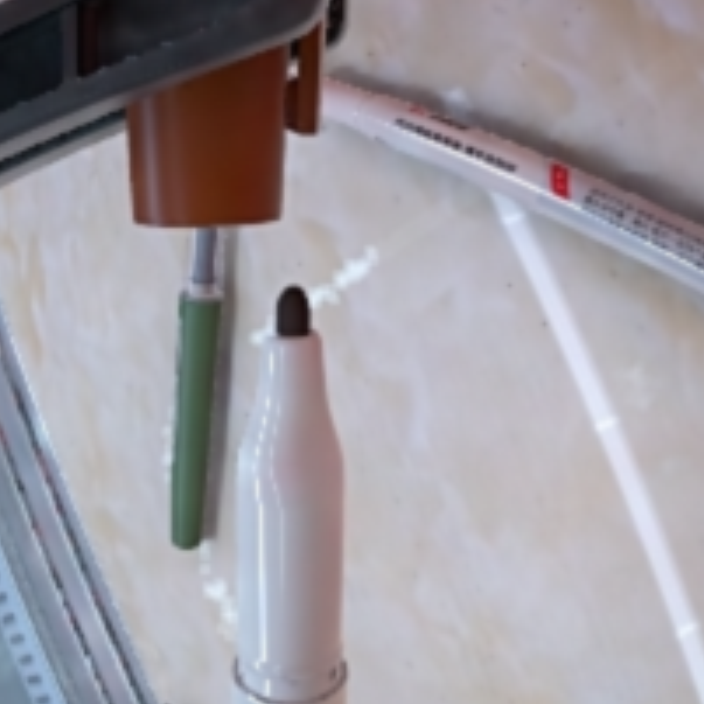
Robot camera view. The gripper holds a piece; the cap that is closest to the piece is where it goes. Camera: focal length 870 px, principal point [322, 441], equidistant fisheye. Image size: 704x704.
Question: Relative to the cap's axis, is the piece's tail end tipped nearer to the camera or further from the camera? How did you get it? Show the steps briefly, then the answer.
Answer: Leading end at [293, 285]
30 mm back along its center line: [290, 642]
If it were straight, that would be at [294, 658]
The difference has a component of 15.9 px further from the camera
At about 6.7 px/mm, that's 15.9 / 6.7 = 2.4 mm
Its tail end leans asin(2.4 / 30) = 5° that way, so its leading end points nearer to the camera
Final answer: Further
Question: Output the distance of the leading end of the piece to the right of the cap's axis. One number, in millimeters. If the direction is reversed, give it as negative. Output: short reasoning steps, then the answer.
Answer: Leading end at [293, 285], cap at [207, 220]
Gap along the axis ≈ 4.2 mm
Pushed straight in, it lands at [293, 224]
Its miss has a component of 85.9 px to the right
Scale that way ≈ 14.42 px/mm
Offset = 85.9 / 14.42 = 6.0 mm
Final answer: 6.0
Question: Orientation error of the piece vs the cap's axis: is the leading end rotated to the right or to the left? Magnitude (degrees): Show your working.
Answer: Leading end at [293, 285]
30 mm back along its center line: [290, 642]
If it were straight, that would be at [294, 658]
The difference has a component of 3.0 px to the left
At about 12.19 px/mm, that's 3.0 / 12.19 = 0.2 mm
Its tail end leans asin(0.2 / 30) = 0° that way
Final answer: 0°
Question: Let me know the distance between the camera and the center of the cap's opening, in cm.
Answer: 6.3 cm
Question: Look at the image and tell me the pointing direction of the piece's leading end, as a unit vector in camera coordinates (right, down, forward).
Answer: [0.02, -0.91, -0.41]
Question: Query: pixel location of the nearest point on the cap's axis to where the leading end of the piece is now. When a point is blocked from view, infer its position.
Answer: [208, 277]
